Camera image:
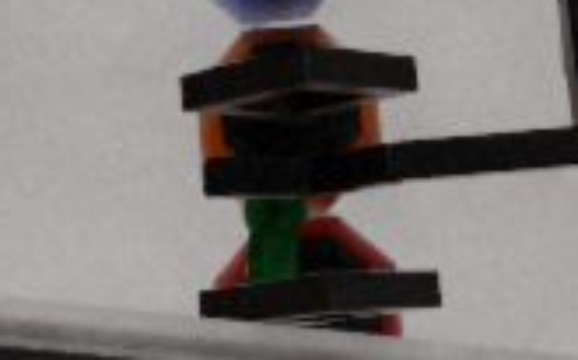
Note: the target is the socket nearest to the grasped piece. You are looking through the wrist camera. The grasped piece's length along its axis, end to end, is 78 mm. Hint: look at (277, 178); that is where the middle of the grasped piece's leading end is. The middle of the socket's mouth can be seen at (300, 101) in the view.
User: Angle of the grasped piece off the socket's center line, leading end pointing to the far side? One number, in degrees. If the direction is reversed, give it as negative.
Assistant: -10
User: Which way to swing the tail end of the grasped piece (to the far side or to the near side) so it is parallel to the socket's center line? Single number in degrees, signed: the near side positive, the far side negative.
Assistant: 10
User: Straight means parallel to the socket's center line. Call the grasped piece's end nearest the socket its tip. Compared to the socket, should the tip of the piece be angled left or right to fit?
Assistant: Left.
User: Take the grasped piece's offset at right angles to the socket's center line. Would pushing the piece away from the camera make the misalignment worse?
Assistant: Yes
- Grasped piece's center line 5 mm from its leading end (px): (273, 239)
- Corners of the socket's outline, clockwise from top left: (225, 107), (305, 89), (375, 95), (296, 113)
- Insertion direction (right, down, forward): [-0.09, -0.98, 0.17]
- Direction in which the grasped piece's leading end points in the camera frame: [0.07, -1.00, 0.00]
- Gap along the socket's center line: 5.5 mm
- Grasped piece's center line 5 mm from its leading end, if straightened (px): (283, 239)
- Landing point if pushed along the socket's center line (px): (271, 113)
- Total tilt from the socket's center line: 13°
